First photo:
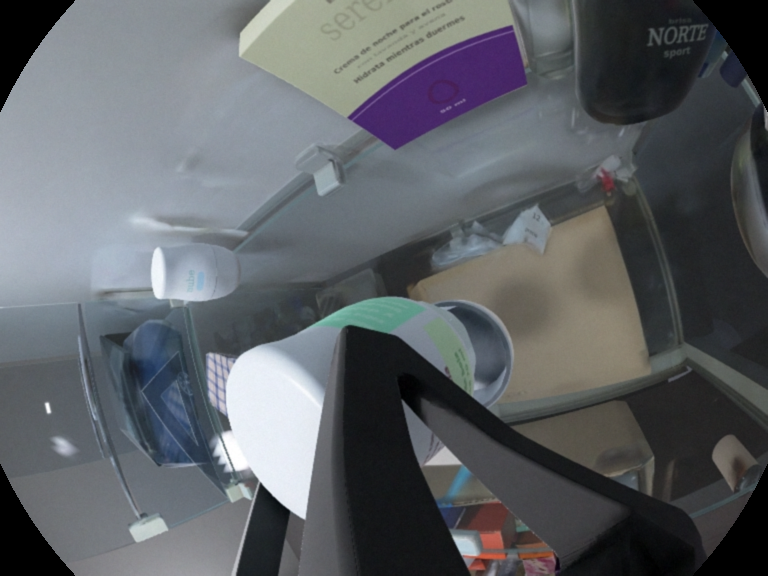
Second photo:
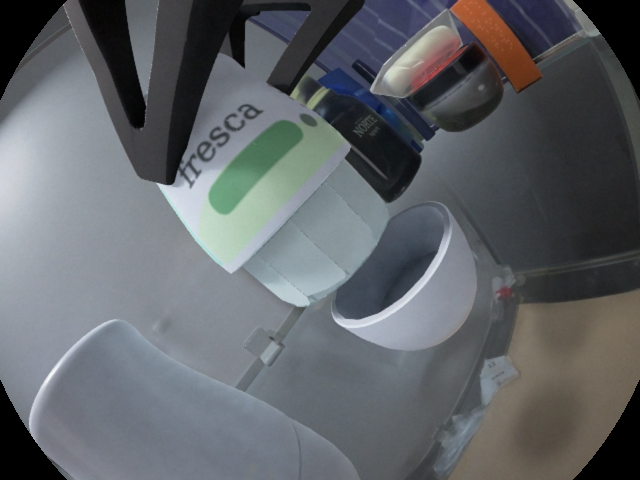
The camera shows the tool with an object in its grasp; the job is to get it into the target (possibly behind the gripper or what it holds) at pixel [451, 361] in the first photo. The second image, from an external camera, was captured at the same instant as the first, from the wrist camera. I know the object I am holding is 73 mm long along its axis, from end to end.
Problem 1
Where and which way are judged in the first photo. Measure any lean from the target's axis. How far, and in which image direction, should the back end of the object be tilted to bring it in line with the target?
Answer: 2° to the left
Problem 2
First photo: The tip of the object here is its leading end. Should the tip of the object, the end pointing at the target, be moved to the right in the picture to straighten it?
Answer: Yes
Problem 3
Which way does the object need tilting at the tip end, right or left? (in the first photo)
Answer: Right
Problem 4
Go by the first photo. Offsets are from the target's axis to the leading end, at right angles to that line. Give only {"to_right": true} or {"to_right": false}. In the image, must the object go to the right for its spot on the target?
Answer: {"to_right": true}
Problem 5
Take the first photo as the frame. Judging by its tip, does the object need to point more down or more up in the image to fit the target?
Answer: down
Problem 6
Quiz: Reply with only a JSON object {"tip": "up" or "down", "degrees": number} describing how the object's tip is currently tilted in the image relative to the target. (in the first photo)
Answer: {"tip": "up", "degrees": 3}
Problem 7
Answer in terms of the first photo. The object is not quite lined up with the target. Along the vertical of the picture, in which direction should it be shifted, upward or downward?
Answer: Downward
